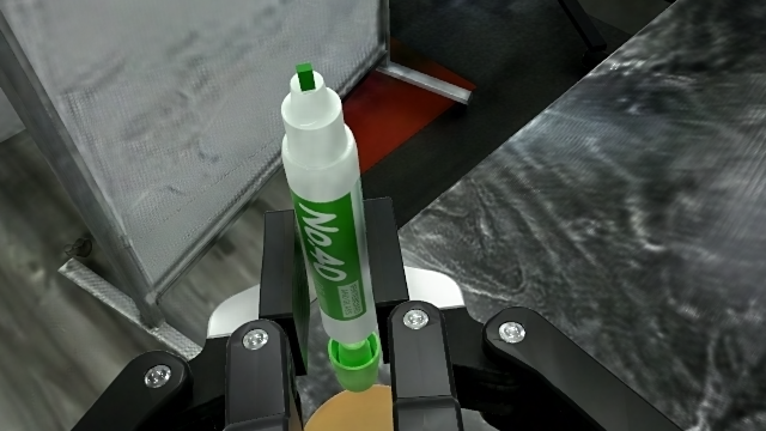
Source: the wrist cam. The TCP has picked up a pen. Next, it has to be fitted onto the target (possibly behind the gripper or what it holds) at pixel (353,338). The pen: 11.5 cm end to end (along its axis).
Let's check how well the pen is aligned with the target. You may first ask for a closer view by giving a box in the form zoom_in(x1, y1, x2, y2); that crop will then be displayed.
zoom_in(280, 230, 420, 370)
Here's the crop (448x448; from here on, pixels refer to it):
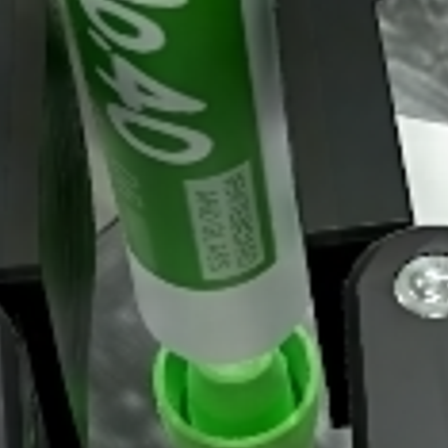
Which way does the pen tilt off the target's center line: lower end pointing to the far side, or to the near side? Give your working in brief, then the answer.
If it were straight, the pen would be seen about 30° from end-on
It's seen about 25° from end-on
Its top leans 30 - 25 = 5° to the near side, so its lower end points to the far side
So: Far side
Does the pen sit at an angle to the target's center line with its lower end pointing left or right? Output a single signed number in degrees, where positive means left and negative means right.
-1
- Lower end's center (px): [224, 285]
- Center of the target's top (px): [233, 348]
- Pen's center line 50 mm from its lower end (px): [179, 40]
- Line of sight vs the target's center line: 28°
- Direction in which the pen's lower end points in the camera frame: [0.03, 0.54, 0.84]
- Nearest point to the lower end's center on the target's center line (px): [224, 279]
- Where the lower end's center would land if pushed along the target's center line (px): [233, 353]
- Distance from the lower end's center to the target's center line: 0.7 mm
